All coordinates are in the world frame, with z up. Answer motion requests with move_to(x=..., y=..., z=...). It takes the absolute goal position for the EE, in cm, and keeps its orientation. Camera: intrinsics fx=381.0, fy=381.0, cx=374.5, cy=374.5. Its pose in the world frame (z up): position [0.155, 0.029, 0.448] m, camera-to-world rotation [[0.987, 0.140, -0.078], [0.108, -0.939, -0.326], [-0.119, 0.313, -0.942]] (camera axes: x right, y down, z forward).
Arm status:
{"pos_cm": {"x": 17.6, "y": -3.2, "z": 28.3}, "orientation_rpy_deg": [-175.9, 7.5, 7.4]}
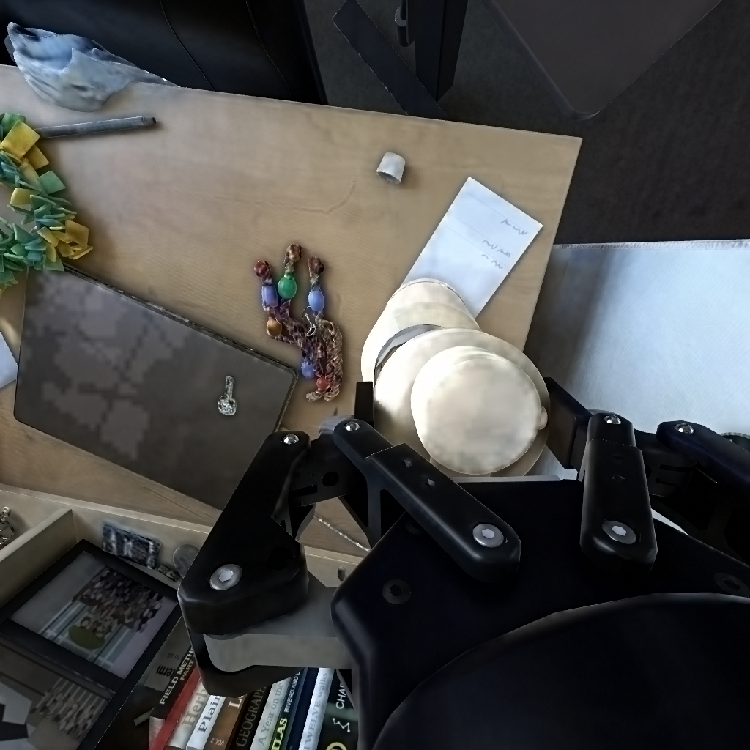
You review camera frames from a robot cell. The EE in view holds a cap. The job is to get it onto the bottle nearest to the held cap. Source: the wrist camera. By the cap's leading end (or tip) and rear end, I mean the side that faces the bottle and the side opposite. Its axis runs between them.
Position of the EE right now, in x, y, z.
{"x": 17.6, "y": -3.2, "z": 28.3}

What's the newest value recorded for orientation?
[-175.9, 7.5, 7.4]

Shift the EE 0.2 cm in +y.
move_to(x=17.6, y=-3.0, z=28.3)

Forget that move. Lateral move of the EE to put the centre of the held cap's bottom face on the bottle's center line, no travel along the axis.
move_to(x=16.7, y=-4.6, z=28.3)
